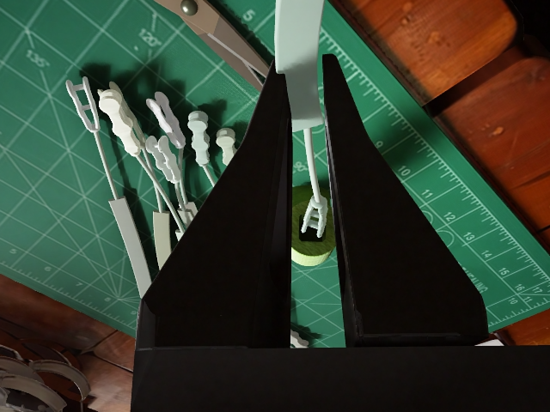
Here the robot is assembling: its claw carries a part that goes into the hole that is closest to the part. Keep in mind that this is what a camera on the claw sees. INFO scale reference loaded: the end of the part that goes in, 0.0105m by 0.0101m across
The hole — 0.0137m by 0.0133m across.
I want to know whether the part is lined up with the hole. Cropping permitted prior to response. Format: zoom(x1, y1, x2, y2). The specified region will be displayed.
zoom(260, 160, 360, 260)
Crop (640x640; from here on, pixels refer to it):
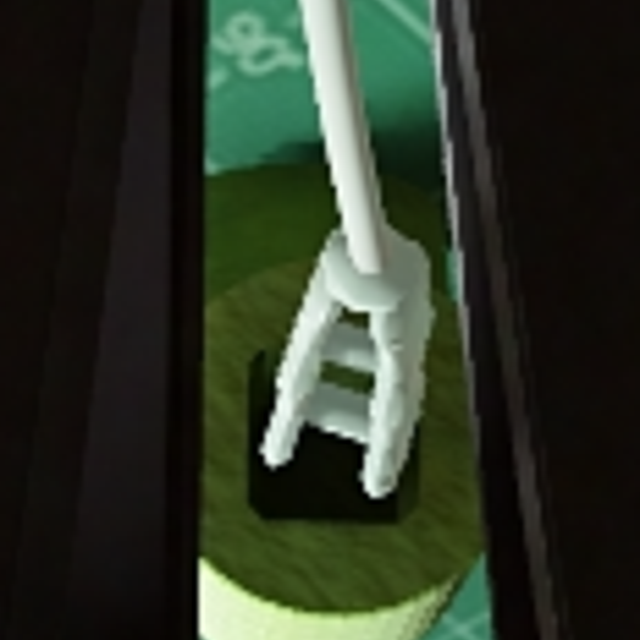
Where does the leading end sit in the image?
(340, 434)
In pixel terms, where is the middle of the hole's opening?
(334, 434)
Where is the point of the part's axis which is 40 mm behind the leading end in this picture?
(407, 219)
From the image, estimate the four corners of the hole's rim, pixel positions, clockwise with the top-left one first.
(249, 345), (421, 349), (421, 524), (246, 520)
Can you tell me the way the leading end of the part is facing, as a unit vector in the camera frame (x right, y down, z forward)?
[-0.03, 0.37, 0.93]
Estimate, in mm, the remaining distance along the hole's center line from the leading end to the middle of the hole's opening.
Hard to tell from nearly end-on: roughly 5 to 30 mm. A look from the side would settle it.
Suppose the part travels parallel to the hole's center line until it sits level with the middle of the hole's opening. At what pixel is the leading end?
(333, 460)
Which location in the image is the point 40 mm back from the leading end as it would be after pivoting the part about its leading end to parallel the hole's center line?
(378, 303)
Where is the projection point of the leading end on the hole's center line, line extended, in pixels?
(342, 407)
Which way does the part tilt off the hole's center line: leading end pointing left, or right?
Left
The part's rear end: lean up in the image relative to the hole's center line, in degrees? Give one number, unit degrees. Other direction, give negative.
+8
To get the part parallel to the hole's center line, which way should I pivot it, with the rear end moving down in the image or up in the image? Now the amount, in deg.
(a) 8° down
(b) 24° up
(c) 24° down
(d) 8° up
a
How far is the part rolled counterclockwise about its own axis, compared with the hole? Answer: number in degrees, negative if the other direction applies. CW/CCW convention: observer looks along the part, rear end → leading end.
-17
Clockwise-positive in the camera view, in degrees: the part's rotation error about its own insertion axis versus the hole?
17°
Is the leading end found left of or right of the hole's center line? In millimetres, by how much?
0 mm
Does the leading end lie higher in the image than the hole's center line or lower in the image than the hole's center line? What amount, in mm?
Lower, 2 mm
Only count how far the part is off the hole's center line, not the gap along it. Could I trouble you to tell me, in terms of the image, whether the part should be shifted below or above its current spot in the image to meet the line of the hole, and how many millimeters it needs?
Above, 2 mm
